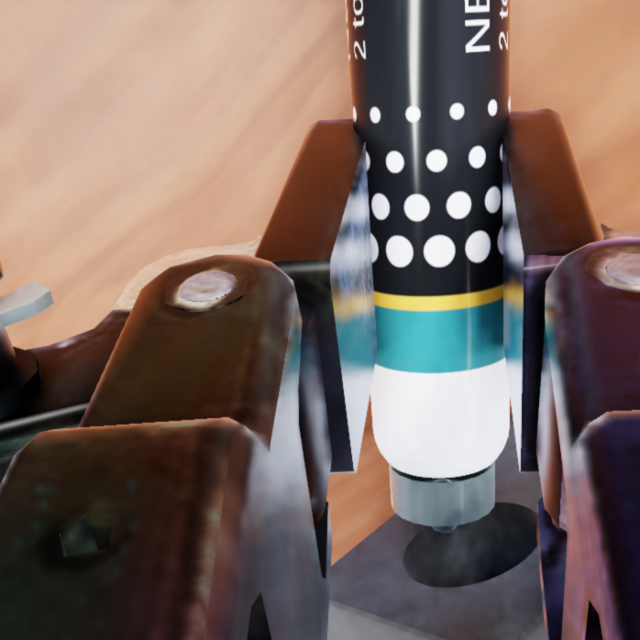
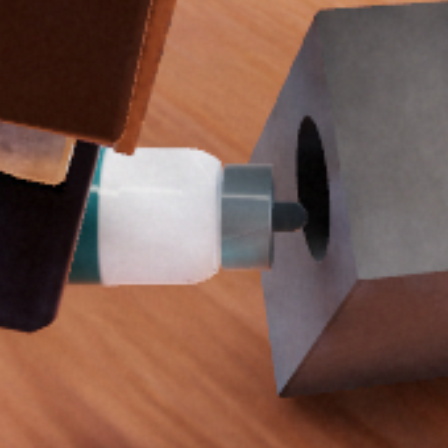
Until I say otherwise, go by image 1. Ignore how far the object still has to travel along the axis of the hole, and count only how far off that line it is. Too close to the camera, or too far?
Too far.

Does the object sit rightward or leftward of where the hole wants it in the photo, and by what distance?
Leftward, 2.8 mm

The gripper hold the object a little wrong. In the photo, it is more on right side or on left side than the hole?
Left side

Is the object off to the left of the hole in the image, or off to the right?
It's off to the left.

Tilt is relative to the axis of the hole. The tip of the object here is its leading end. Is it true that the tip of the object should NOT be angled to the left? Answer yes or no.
yes

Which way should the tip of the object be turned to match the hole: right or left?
Right

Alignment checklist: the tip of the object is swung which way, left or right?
left
